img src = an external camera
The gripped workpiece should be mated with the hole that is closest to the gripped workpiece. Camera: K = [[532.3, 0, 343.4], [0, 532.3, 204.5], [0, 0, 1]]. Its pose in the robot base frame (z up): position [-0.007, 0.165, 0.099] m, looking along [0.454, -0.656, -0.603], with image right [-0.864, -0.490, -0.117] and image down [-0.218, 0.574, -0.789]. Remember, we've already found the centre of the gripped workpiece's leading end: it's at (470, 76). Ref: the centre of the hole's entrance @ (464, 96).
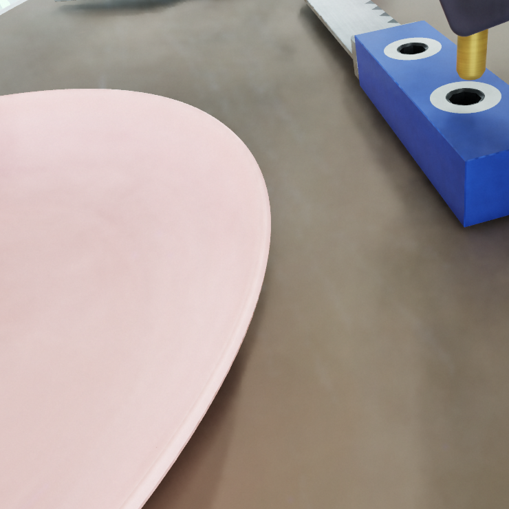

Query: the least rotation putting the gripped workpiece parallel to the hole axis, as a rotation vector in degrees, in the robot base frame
[0, 1, 0]
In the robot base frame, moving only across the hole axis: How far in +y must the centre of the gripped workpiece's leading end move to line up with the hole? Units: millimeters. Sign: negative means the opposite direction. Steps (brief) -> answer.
Move right ≈ -1.4 mm, along [-0.95, -0.32, 0.00]
Move away from the camera ≈ 6.1 mm, along [0.32, -0.95, 0.00]
y: -1.4 × -0.32 + 6.1 × -0.95 = -5.3 mm
So: -5.3
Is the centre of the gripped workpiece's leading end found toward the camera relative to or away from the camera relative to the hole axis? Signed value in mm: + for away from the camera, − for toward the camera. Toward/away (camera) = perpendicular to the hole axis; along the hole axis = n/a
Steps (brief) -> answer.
Bottom at (470, 76), hole at (464, 96)
Gap along the axis ≈ 9.4 mm
Pushed straight in, it lands at (469, 106)
Its miss has a component of 9.6 px toward the camera
Scale that way ≈ 1.57 px/mm
Offset = 9.6 / 1.57 = 6.1 mm
So: -6.1
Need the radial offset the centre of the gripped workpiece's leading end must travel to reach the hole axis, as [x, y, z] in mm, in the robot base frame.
[3.3, -5.4, 0.0]
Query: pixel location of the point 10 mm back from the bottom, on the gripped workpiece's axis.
(472, 41)
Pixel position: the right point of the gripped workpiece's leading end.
(484, 75)
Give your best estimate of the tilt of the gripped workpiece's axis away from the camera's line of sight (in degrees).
65°
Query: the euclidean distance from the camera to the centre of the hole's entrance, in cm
16.8 cm
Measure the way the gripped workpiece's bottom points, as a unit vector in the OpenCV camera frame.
[0.10, 0.79, 0.61]
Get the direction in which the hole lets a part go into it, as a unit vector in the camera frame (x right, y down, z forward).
[0.12, 0.79, 0.60]
